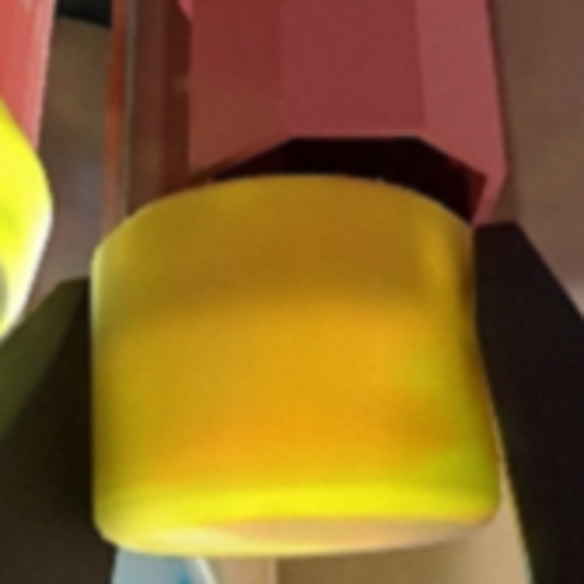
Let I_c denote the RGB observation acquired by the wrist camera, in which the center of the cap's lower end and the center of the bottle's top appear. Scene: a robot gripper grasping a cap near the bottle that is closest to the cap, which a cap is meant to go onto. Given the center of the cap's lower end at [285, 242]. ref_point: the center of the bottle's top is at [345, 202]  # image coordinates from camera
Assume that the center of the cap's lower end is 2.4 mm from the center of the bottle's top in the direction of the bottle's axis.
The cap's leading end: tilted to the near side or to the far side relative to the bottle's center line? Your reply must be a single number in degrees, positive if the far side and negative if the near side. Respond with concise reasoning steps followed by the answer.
If it were straight, the cap would be seen about 66° from end-on
It's seen about 70° from end-on
Its tail end leans 70 - 66 = 4° to the far side, so its leading end points to the near side
Answer: -4
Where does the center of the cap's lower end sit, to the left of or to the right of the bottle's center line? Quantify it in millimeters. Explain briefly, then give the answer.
Leading end at [285, 242], bottle at [345, 202]
Gap along the axis ≈ 2.4 mm
Pushed straight on, it lands at [285, 217]
Its miss has a component of 60.8 px left
Scale that way ≈ 11.27 px/mm
Offset = 60.8 / 11.27 = 5.4 mm
Answer: left, 5.4 mm
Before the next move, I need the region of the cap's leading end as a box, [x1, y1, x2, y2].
[100, 166, 470, 299]
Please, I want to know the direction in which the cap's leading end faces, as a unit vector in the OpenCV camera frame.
[-0.05, -0.96, 0.28]
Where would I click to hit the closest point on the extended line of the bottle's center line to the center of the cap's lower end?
[346, 227]
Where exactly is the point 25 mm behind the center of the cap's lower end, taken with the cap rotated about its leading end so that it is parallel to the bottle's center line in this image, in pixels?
[292, 520]
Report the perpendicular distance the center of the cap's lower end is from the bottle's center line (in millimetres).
6.0 mm
